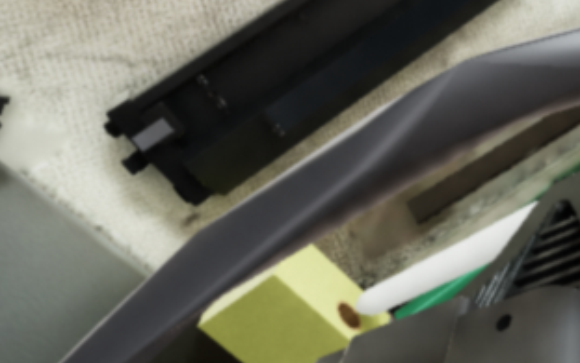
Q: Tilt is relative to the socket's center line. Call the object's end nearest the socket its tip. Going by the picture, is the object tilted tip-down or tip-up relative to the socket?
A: tip-up
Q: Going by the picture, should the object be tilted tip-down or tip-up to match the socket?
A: tip-down
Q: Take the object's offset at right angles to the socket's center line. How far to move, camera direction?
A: 1.6 mm away from the camera.
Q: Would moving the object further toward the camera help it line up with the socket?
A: No
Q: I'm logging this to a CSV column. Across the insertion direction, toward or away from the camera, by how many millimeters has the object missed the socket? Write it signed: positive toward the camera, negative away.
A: 1.6
